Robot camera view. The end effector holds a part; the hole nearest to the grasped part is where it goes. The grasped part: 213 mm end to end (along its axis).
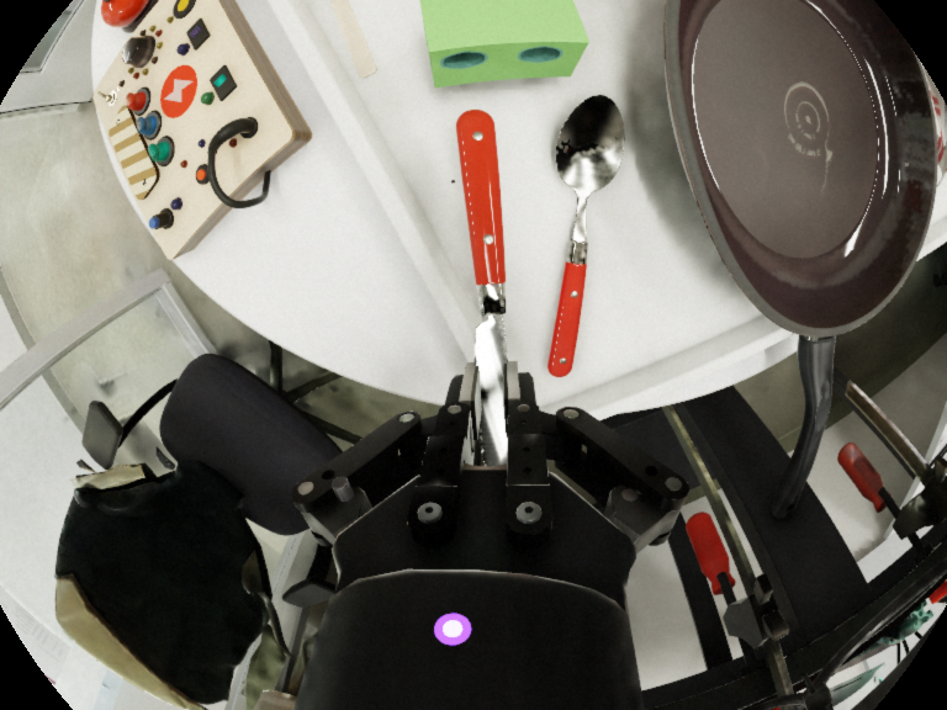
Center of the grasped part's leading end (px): (473, 110)
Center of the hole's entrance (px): (464, 60)
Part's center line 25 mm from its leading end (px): (478, 155)
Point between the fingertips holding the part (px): (493, 376)
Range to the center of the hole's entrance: 19.4 cm
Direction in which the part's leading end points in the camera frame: [-0.09, -0.97, -0.21]
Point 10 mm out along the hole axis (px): (467, 76)
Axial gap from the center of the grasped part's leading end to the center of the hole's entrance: 24 mm
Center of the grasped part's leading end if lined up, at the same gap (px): (472, 98)
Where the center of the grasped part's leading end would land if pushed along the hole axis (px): (465, 72)

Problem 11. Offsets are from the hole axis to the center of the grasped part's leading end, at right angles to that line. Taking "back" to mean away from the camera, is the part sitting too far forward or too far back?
too far back

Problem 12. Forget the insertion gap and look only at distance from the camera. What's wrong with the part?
Too far from the camera.

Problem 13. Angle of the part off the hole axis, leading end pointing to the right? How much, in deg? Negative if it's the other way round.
4.5

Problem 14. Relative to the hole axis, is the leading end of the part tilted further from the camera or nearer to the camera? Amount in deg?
Nearer, 1.0 degrees
